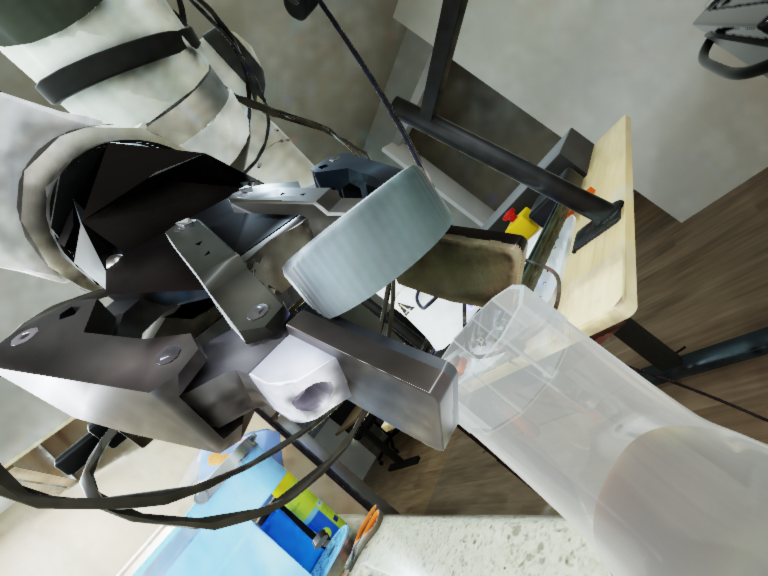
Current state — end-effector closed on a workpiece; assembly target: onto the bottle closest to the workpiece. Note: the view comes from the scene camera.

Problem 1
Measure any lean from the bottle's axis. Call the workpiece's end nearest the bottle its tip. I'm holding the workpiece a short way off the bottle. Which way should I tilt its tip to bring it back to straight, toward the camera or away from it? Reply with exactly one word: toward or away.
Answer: toward

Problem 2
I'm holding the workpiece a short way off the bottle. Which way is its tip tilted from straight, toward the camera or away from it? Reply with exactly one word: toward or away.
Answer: away

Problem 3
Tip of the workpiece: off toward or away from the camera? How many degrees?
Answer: Away, 16.9°

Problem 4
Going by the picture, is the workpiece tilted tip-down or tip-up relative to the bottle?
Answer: tip-down

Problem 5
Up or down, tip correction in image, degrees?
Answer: Up 13.7°

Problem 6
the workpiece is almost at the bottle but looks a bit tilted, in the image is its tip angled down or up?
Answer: its tip is angled down.

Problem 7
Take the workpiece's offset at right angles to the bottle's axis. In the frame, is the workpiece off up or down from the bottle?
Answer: up

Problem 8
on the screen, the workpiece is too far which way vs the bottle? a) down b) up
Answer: b

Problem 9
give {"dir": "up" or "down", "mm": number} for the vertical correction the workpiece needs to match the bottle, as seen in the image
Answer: {"dir": "down", "mm": 1}
